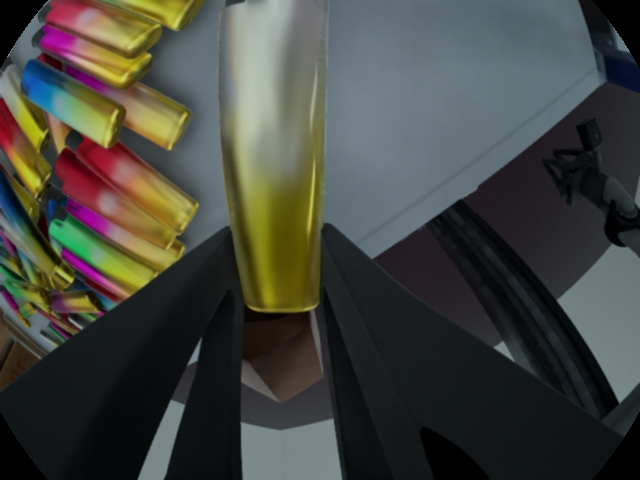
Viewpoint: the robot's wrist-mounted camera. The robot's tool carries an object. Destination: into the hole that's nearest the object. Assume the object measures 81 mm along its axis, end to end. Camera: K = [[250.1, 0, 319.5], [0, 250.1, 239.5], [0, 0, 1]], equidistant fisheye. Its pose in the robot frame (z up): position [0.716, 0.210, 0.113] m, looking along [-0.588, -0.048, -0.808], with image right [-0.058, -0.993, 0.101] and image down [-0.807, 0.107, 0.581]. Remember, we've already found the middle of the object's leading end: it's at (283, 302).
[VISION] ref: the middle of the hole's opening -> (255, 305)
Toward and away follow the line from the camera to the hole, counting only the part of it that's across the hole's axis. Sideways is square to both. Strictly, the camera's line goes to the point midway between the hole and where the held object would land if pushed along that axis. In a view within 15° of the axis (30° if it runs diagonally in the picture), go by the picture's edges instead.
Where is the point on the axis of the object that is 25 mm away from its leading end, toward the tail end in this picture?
(276, 217)
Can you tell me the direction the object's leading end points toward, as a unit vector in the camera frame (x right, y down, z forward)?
[-0.02, 0.88, 0.48]
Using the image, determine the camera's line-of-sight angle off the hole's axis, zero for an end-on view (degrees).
43
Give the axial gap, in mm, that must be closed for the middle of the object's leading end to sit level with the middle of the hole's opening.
3.9 mm
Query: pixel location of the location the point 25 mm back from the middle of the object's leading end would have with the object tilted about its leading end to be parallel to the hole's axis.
(260, 225)
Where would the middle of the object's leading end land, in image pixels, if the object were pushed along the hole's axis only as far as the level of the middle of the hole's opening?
(285, 310)
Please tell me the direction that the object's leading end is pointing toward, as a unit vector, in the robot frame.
[-0.99, 0.09, 0.12]
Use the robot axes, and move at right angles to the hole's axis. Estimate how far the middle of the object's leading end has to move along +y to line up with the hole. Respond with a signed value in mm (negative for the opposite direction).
9.4
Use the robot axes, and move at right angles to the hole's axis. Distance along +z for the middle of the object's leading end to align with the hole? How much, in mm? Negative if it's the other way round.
-3.2
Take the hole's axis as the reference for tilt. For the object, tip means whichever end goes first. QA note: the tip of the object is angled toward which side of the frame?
Left
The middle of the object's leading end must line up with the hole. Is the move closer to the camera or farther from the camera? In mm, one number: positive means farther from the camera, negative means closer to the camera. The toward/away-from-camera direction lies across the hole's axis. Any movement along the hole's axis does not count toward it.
6.0
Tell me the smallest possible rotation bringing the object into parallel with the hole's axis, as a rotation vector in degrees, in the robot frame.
[0, -7, 8]
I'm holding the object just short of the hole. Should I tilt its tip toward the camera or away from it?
Away from the camera.
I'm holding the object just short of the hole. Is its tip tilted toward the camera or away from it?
Toward the camera.
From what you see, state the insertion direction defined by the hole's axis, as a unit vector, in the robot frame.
[-1.00, -0.04, 0.00]
